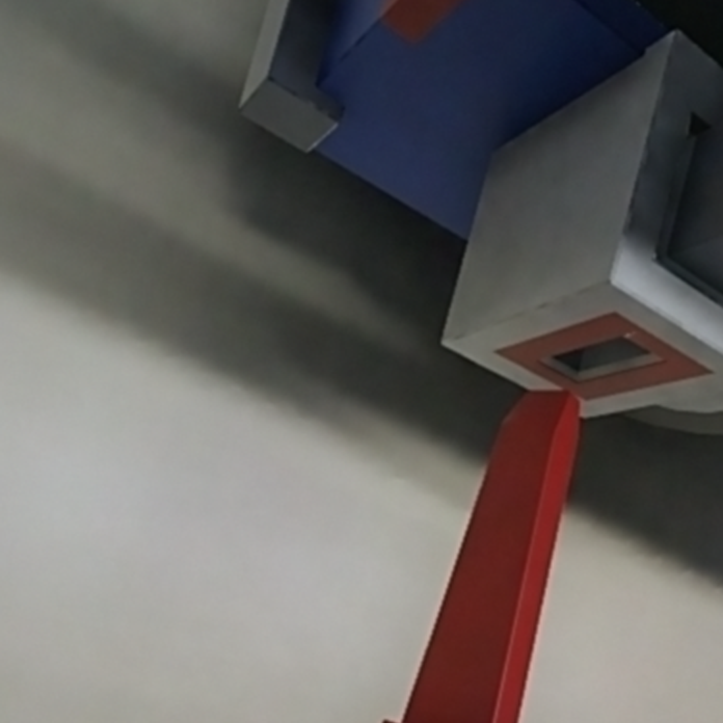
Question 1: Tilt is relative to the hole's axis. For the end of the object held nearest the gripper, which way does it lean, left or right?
left
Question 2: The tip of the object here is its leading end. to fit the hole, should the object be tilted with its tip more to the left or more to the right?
left
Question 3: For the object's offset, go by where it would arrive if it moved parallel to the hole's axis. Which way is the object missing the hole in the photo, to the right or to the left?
It's missing it to the left.
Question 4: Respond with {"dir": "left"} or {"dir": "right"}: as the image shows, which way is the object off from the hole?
{"dir": "left"}
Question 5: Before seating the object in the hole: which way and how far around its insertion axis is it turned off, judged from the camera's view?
clockwise 16°
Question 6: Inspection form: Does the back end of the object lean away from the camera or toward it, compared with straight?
The back end leans 2° toward the camera.
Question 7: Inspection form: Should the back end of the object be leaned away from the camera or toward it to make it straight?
The back end should be leaned 2° away from the camera.
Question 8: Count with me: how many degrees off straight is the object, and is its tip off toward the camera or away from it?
2 degrees, away from the camera.
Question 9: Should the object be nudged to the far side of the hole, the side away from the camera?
Yes
